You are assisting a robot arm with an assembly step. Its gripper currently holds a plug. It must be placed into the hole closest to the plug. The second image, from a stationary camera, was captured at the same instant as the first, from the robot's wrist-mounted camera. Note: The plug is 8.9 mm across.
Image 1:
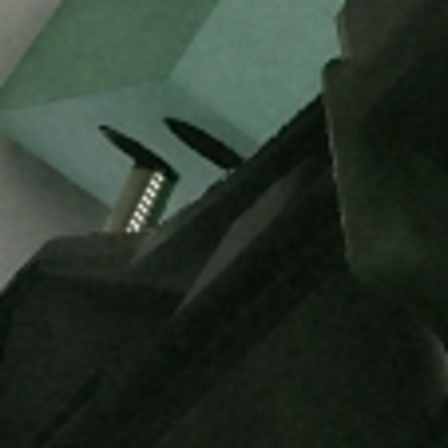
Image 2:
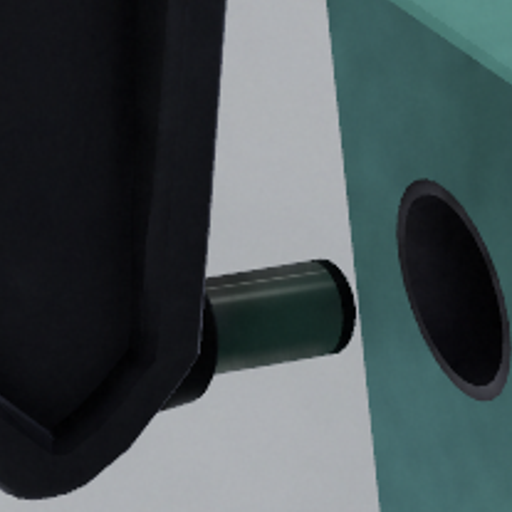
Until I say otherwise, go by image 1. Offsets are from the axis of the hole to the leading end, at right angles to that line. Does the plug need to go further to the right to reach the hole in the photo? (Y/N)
Y

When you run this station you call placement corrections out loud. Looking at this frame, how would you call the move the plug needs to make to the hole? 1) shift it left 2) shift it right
2

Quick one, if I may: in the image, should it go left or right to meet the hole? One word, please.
right

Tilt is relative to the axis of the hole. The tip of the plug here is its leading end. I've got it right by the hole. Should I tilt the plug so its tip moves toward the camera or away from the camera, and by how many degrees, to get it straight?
Tip toward the camera, 10°

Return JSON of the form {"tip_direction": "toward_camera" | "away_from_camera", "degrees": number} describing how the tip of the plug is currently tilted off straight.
{"tip_direction": "away_from_camera", "degrees": 10}

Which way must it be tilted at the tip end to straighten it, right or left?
right

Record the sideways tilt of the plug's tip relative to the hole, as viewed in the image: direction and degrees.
Left, 8°

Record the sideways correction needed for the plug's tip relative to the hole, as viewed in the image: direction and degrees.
Right, 8°
